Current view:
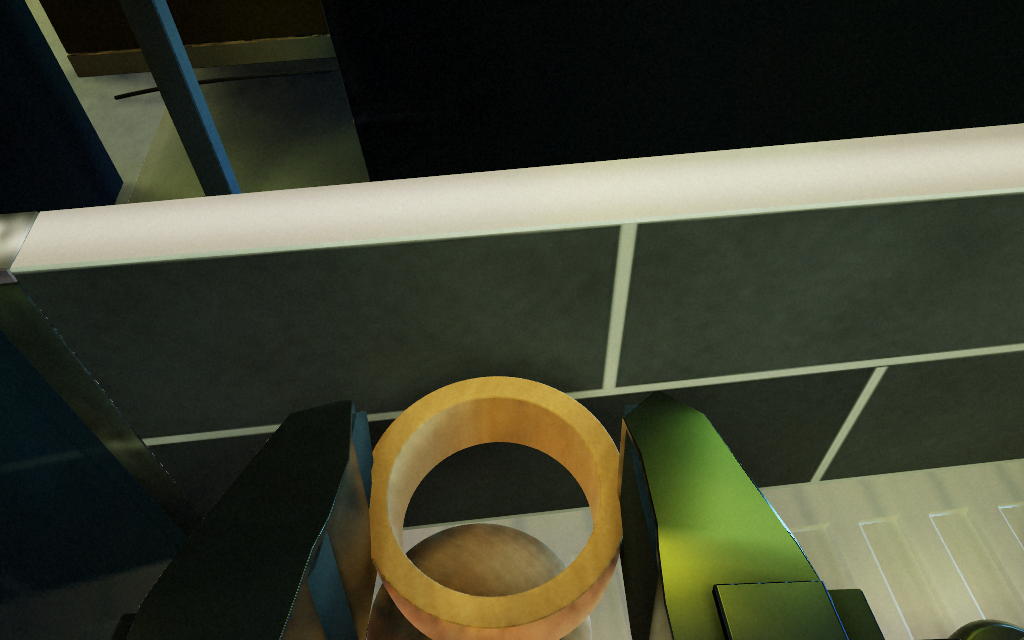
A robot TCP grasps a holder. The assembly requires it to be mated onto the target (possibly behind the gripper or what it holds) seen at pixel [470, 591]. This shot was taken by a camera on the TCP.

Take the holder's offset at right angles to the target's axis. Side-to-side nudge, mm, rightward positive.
-6 mm
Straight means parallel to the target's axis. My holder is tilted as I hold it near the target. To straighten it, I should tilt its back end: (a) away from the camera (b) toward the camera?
a
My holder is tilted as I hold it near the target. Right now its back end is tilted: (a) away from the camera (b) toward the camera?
b
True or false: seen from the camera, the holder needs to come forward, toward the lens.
True
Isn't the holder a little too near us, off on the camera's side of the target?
No
